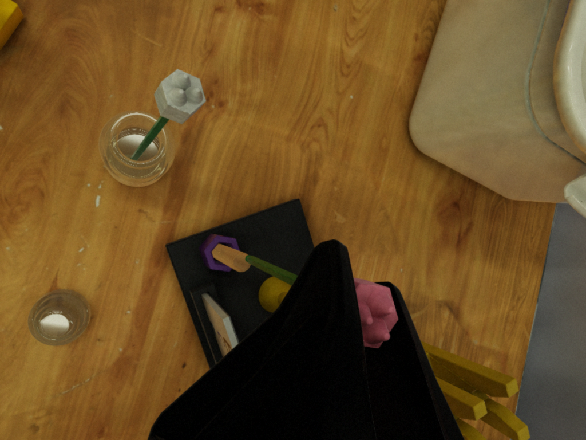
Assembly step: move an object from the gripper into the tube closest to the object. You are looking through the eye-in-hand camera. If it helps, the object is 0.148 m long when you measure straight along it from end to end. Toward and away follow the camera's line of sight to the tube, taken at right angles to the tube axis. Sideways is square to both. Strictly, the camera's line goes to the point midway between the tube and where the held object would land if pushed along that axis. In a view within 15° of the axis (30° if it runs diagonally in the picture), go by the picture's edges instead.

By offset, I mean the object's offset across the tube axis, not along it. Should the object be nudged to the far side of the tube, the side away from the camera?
No
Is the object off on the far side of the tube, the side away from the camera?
Yes
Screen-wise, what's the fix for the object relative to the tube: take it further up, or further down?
Take it further down on the screen.
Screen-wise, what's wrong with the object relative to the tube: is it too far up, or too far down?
It's too far up on the screen.
